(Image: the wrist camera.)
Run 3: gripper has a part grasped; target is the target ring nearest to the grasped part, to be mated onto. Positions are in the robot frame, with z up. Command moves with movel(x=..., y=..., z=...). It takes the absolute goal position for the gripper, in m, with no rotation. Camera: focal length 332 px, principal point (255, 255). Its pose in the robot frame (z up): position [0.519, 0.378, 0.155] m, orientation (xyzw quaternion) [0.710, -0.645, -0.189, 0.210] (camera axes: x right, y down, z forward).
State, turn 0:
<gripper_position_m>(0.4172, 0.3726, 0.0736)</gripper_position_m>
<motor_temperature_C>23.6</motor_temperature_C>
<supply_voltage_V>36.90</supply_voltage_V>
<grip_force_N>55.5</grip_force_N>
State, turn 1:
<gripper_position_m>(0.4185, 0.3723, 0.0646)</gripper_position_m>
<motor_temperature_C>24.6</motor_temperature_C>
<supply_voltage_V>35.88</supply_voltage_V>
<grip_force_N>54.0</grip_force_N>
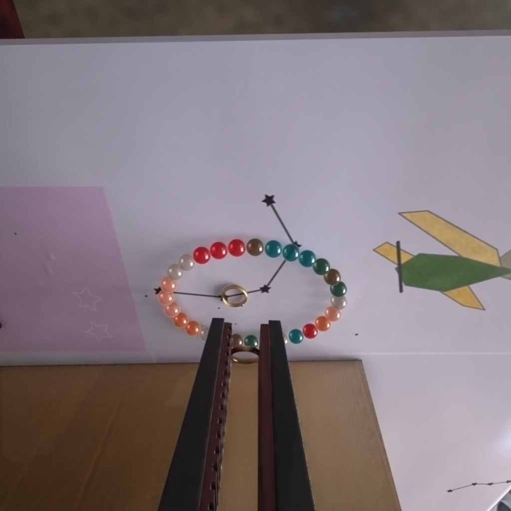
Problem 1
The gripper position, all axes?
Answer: (0.4185, 0.3723, 0.0646)
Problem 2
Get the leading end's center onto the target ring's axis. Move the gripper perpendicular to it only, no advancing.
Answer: movel(x=0.4183, y=0.3777, z=0.0646)
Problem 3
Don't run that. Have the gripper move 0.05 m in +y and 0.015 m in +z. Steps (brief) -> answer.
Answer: Now at (0.4185, 0.3723, 0.0646)
Move by (0.0000, 0.0500, 0.0150)
x: 0.4185 + 0.0000 = 0.4185
y: 0.3723 + 0.0500 = 0.4223
z: 0.0646 + 0.0150 = 0.0796
=> movel(x=0.4185, y=0.4223, z=0.0796)
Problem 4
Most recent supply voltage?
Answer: 35.88 V
